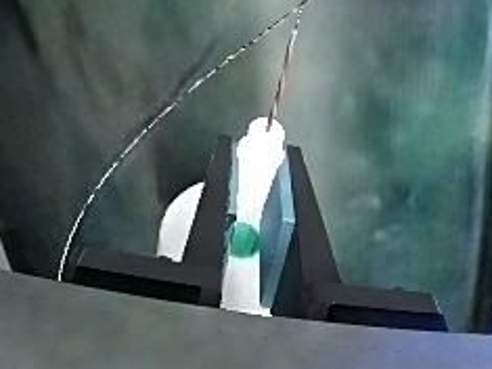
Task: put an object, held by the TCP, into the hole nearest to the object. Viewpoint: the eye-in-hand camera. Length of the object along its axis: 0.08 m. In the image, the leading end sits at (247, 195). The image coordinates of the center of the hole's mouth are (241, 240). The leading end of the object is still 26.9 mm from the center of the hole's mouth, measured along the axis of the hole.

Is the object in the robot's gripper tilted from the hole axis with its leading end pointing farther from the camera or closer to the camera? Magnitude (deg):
farther, 9°

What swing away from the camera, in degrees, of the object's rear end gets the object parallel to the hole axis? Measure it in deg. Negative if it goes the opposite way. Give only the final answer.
9

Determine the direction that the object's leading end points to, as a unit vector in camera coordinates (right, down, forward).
[-0.10, 0.55, 0.83]

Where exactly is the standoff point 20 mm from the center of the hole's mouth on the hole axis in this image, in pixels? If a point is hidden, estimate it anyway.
(252, 206)

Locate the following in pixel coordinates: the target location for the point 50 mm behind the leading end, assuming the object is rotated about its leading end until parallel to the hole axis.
(285, 73)

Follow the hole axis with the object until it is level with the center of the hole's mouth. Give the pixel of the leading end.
(232, 241)
